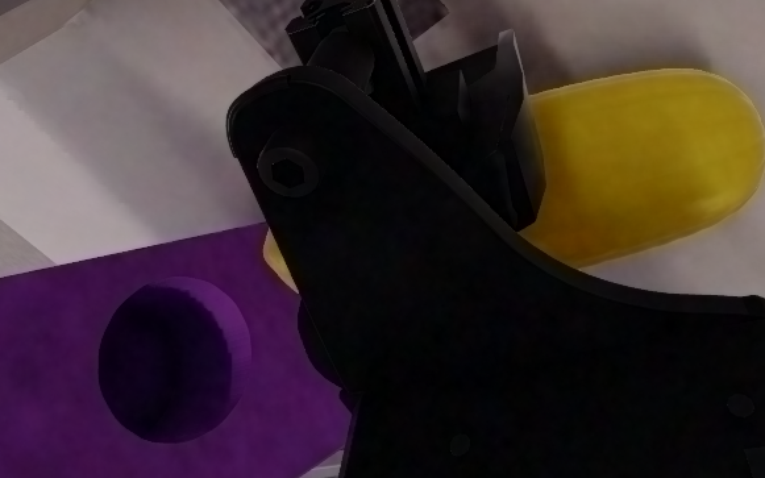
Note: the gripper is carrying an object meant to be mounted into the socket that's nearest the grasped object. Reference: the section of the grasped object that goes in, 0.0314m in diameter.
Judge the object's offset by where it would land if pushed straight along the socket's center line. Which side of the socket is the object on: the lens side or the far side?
the far side
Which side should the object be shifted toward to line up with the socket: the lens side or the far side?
the lens side
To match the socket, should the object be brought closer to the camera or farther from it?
Closer
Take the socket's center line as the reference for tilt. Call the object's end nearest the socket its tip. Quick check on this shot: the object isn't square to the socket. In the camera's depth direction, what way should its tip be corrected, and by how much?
Away from the camera, 24°
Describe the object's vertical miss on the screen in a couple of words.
Too far up
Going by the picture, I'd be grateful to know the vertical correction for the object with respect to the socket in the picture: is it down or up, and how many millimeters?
Down, 14.1 mm
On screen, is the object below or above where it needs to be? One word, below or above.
above
